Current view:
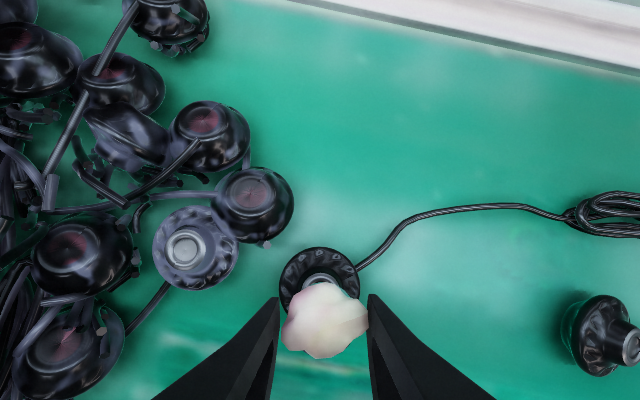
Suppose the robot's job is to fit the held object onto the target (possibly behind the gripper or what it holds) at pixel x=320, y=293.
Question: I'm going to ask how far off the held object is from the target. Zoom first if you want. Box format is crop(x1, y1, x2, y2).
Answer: crop(260, 220, 400, 360)
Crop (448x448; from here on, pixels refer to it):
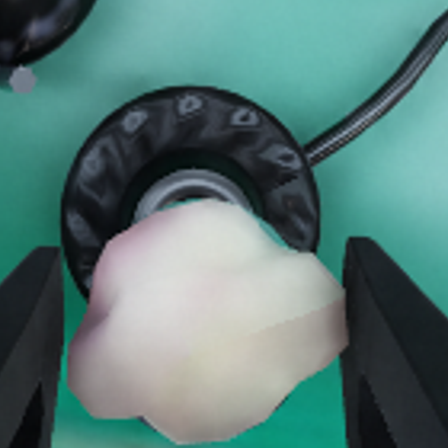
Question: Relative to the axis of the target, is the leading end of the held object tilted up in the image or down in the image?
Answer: up
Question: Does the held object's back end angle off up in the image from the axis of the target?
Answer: no
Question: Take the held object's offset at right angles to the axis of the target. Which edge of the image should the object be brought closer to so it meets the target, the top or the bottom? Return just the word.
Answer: top
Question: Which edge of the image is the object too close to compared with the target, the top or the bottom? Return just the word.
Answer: bottom
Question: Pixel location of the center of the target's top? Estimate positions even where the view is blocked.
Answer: (194, 234)
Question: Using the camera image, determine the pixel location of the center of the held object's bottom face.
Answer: (201, 303)
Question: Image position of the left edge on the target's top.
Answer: (128, 234)
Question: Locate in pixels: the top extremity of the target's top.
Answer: (194, 167)
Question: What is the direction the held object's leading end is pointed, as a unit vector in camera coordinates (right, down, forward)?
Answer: [0.03, 0.04, 1.00]
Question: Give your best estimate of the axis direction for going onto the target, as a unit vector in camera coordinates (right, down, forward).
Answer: [-0.04, 0.10, 0.99]
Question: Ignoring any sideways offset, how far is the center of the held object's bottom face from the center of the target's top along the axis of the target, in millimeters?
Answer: Unclear when looking along the axis: probably 14 to 30 mm. A look from the side would settle it.
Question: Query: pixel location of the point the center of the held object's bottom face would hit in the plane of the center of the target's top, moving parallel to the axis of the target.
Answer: (194, 263)
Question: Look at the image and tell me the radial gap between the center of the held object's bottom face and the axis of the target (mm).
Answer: 4.0 mm
